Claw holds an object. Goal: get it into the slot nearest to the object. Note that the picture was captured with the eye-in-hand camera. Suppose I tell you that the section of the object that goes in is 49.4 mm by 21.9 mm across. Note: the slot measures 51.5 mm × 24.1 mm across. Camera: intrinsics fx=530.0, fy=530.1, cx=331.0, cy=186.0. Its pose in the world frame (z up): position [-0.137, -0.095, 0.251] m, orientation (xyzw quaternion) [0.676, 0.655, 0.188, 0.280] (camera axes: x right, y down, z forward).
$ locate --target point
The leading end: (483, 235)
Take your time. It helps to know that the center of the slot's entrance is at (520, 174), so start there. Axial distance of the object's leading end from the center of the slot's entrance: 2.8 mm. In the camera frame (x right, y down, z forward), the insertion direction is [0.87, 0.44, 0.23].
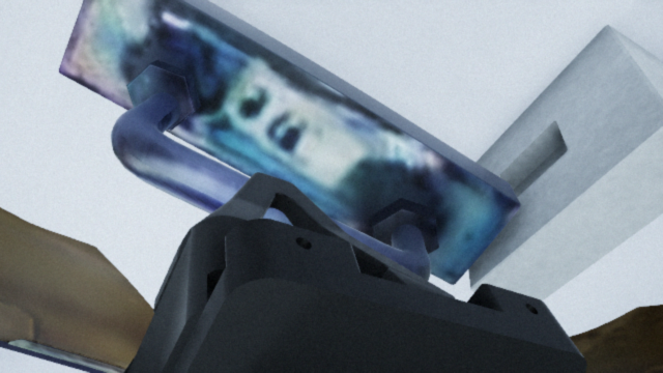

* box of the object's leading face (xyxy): [450, 184, 523, 287]
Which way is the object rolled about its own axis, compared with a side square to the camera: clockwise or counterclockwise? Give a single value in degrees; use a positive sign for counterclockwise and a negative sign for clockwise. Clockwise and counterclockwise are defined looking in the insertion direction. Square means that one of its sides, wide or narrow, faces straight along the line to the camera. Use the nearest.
-21
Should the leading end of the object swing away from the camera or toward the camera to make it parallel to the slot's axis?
away
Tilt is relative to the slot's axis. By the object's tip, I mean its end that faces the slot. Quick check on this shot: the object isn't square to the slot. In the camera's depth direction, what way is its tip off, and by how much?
Toward the camera, 5°
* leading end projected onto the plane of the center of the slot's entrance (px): (488, 238)
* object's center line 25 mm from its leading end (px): (437, 209)
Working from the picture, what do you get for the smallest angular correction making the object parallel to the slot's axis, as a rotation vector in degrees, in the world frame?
[-5, 3, -1]
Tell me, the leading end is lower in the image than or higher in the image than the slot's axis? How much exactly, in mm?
32 mm lower
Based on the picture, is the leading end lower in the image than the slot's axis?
yes
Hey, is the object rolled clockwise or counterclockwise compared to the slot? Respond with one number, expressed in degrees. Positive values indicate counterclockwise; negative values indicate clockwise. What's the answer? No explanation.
13
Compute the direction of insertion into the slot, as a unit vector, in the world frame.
[0.54, 0.84, 0.00]
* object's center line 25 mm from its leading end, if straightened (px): (438, 212)
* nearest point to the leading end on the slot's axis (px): (515, 171)
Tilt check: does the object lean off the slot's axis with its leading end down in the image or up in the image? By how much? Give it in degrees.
1 degree down
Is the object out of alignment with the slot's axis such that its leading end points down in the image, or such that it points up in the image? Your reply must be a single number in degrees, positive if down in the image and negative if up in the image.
1
